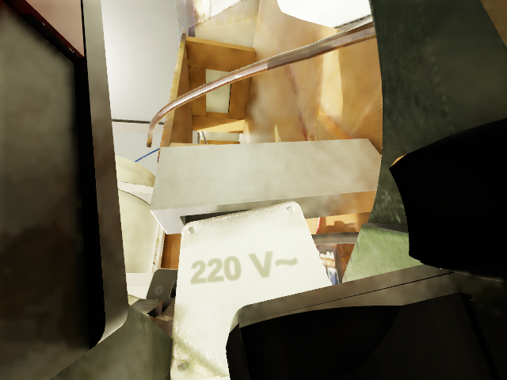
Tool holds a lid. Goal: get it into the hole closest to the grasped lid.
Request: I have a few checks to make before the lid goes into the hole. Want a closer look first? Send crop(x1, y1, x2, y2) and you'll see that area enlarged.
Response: crop(120, 110, 390, 380)
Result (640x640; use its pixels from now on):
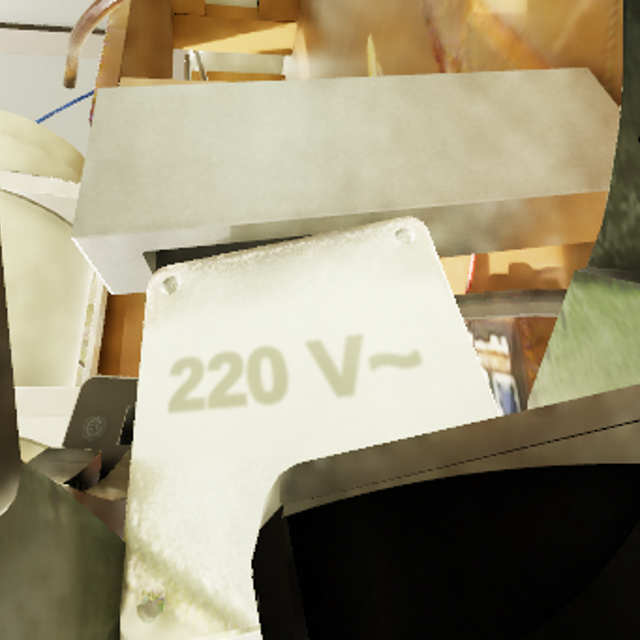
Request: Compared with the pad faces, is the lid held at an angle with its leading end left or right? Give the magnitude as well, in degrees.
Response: 1 deg right
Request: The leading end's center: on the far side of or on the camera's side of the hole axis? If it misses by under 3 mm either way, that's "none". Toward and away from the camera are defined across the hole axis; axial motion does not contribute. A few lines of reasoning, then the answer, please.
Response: Leading end at (289, 253), hole at (290, 251)
Gap along the axis ≈ 1.4 mm
Pushed straight in, it lands at (288, 249)
Its miss has a component of 2.5 px towards the camera
Scale that way ≈ 1.56 px/mm
Offset = 2.5 / 1.56 = 1.6 mm
So: none
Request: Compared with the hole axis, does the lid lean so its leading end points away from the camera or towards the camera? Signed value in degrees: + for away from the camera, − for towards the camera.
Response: 5
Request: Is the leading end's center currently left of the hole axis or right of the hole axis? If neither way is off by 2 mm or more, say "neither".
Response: neither
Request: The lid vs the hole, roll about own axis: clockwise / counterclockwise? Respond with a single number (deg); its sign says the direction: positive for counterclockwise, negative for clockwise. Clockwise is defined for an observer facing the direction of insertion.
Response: 11
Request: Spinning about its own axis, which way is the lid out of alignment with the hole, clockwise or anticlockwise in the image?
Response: It's out anticlockwise.
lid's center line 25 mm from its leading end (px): (300, 333)
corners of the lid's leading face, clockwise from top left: (153, 266), (415, 212), (413, 241), (173, 290)
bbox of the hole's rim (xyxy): [141, 223, 427, 279]
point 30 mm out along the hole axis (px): (304, 351)
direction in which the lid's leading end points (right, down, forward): [-0.16, -0.75, 0.64]
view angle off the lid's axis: 58 deg
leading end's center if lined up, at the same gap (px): (290, 255)
